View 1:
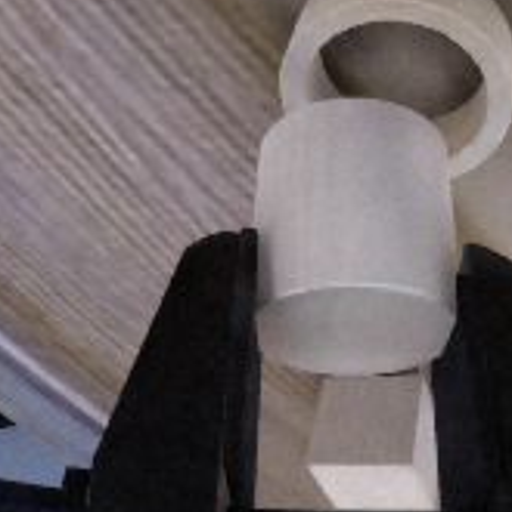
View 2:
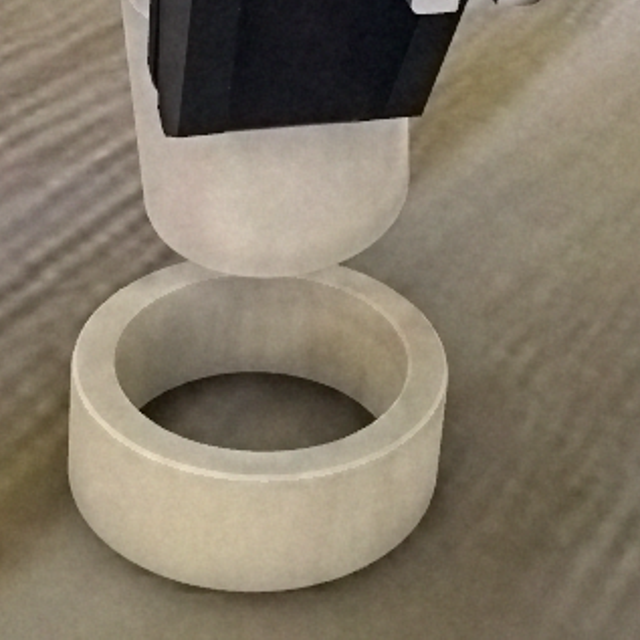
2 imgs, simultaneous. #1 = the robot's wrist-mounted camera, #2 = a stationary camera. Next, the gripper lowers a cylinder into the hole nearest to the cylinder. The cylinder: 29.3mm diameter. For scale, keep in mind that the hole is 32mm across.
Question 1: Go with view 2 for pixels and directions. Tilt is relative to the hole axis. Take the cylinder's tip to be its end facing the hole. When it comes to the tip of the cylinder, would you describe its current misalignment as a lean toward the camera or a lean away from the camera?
Away
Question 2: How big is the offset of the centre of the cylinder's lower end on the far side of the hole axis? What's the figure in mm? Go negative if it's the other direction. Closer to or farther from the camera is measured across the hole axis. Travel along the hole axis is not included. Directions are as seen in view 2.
5.0
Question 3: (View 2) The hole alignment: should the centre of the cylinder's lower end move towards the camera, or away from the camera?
towards
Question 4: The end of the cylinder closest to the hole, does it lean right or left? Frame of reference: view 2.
It leans right.
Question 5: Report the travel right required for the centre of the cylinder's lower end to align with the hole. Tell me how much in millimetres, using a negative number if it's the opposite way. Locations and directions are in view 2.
-0.2
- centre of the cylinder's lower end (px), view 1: (353,158)
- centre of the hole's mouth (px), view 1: (395,101)
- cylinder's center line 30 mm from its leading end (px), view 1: (353,331)
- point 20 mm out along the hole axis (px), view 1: (380,177)
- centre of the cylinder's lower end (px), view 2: (277,183)
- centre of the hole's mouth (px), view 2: (263,351)
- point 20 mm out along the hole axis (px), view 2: (274,195)
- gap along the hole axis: 18.6 mm
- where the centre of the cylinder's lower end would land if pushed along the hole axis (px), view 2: (267,326)
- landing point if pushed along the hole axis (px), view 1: (370,88)
